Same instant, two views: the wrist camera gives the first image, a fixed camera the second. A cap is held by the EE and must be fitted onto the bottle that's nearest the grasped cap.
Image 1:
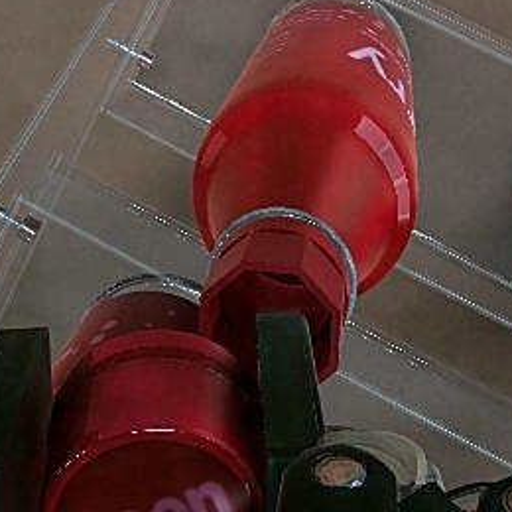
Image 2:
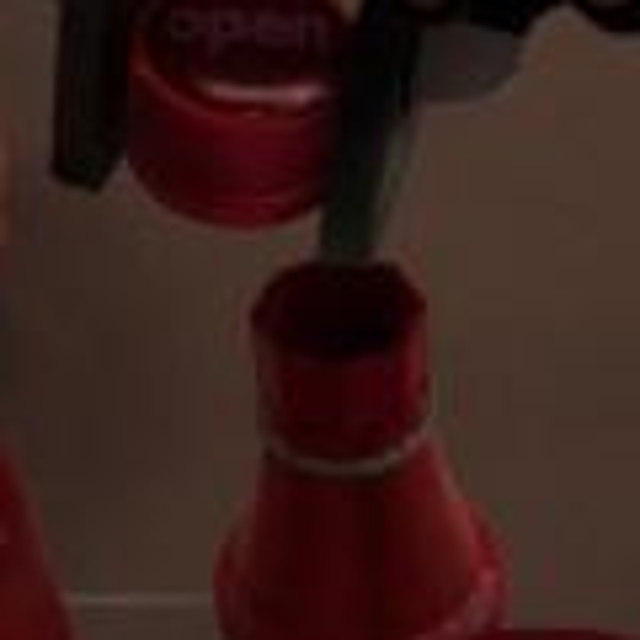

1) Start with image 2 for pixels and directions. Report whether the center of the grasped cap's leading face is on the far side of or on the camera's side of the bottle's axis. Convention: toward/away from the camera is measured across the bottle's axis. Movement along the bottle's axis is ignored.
Far side

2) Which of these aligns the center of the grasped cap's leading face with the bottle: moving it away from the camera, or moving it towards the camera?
Towards

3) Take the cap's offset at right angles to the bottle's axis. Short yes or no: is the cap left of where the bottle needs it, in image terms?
Yes

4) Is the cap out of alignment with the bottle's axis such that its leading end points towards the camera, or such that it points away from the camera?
Away

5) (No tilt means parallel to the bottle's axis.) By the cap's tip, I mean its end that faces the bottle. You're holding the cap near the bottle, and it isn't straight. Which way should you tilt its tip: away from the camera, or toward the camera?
toward

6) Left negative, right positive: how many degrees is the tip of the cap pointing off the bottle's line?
-6.8°

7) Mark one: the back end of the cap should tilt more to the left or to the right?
left

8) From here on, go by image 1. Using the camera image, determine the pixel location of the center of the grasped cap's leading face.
(158, 425)

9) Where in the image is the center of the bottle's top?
(268, 332)

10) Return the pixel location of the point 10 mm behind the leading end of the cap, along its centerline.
(156, 481)

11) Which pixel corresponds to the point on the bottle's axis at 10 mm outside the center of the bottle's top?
(260, 364)

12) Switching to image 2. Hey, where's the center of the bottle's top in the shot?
(338, 308)

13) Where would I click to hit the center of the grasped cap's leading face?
(239, 139)

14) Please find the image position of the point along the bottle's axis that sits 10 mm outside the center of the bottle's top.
(335, 251)

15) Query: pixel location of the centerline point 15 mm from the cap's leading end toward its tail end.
(246, 52)

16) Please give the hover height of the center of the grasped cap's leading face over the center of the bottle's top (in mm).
26 mm

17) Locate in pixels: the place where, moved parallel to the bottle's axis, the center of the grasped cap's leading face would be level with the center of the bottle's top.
(255, 298)

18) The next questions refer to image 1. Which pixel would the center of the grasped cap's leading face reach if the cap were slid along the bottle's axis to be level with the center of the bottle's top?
(195, 332)
